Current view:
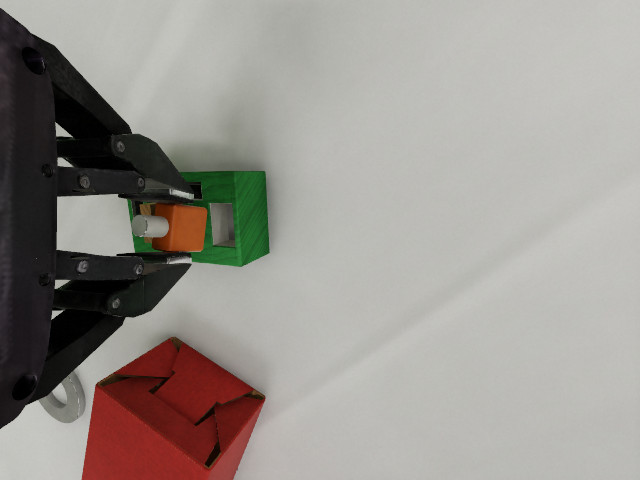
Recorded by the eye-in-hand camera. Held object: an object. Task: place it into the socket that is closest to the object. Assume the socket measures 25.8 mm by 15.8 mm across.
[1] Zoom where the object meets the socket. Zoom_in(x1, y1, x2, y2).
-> zoom_in(80, 160, 230, 310)
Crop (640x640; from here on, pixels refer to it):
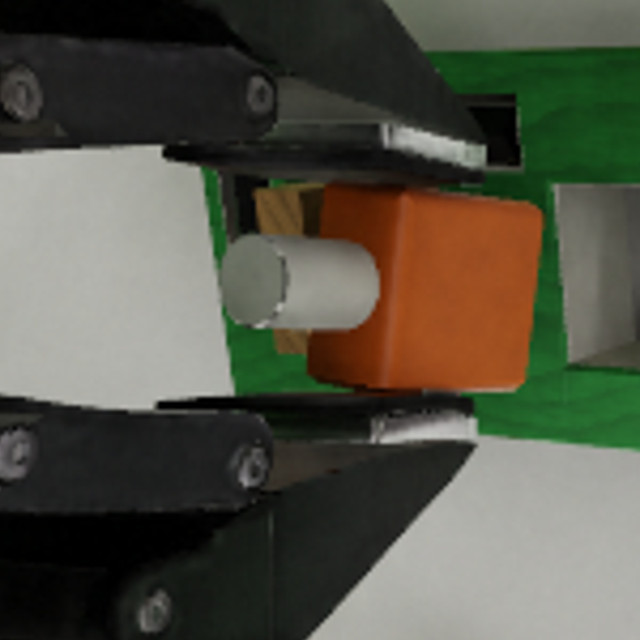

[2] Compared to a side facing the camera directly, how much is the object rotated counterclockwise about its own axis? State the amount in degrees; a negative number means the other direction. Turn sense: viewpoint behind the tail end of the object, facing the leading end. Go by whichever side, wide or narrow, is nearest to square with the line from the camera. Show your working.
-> Across its leading end, its midline runs from (492,380) to (512,204)
Square to the camera, that would run from (498,381) to (506,204)
So it's rolled about 5° clockwise
=> -5

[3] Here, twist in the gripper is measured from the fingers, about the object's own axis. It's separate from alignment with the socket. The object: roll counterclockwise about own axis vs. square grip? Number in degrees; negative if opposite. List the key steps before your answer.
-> Across its leading end, its midline runs from (492,380) to (512,204)
Square in the fingers, that would run from (499,381) to (505,204)
So it's rolled about 6° clockwise
=> -6

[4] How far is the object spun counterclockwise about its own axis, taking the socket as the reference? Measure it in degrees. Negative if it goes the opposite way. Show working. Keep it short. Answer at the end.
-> Across its leading end, its midline runs from (492,380) to (512,204)
Matched to the socket, that would run from (498,381) to (506,204)
So it's rolled about 5° clockwise
=> -5

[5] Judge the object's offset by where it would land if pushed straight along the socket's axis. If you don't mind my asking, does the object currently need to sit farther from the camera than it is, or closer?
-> closer

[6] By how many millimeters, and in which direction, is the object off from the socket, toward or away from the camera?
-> 3.6 mm away from the camera
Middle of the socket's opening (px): (604,277)
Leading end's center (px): (502,292)
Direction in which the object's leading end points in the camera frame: [0.36, 0.00, 0.93]
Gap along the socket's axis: 15.8 mm
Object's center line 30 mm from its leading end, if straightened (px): (306,338)
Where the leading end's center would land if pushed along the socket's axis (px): (582,273)
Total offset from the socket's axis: 3.8 mm
